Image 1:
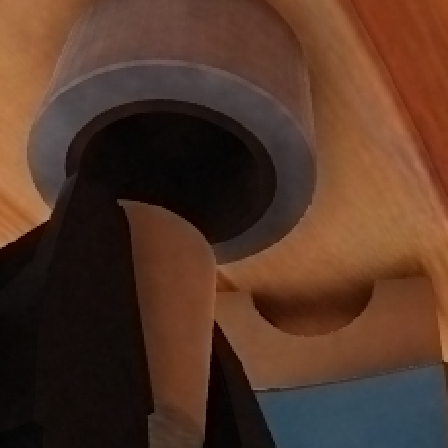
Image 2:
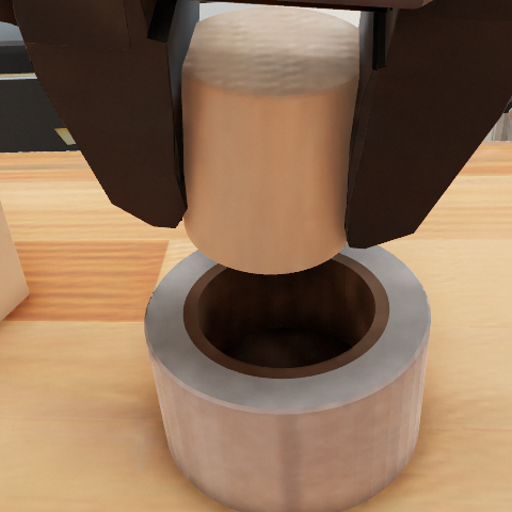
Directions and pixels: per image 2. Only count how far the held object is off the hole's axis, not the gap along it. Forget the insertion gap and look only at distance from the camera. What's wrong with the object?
Too far from the camera.

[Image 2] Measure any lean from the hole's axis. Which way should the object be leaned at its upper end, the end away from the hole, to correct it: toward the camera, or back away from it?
Back away from it

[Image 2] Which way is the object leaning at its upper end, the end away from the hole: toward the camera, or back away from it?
Toward the camera

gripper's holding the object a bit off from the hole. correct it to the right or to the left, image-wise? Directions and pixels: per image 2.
to the right

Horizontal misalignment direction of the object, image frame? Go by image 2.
left

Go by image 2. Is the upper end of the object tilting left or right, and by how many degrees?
Right, 4.1 degrees

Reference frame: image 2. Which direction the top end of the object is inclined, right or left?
It is inclined to the right.

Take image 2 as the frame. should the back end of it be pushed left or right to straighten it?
left
